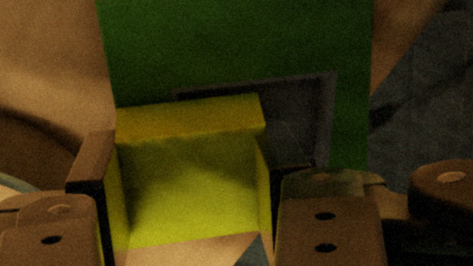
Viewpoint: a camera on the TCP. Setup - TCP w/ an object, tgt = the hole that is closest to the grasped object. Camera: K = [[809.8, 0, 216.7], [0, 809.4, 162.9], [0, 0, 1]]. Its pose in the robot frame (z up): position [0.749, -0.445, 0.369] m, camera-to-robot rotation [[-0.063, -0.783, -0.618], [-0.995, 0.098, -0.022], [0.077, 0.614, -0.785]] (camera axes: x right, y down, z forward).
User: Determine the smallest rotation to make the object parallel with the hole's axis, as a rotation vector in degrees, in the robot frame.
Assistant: [0, -5, 0]
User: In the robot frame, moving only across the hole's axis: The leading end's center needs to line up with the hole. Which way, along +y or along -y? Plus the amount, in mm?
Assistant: -y, 14.1 mm
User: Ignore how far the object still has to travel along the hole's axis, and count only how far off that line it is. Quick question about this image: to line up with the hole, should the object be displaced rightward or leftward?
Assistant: It should be displaced rightward.
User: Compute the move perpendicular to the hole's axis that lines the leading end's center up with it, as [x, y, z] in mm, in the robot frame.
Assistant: [-0.2, -14.1, 0.0]
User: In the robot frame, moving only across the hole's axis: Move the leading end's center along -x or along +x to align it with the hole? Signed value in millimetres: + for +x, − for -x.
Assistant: -0.2
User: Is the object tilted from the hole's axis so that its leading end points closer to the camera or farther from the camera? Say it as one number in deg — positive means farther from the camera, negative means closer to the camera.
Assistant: 5
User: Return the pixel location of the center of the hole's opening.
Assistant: (252, 141)
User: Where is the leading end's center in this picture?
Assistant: (188, 153)
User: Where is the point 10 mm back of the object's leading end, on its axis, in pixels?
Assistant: (191, 178)
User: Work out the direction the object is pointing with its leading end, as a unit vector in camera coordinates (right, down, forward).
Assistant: [-0.08, -0.54, 0.84]
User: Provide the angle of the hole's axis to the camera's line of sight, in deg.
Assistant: 37 degrees
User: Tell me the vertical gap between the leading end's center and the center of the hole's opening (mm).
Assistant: 2.0 mm
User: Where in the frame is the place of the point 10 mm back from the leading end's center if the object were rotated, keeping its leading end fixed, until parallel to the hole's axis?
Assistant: (191, 182)
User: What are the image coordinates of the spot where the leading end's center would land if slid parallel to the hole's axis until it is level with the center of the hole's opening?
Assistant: (188, 147)
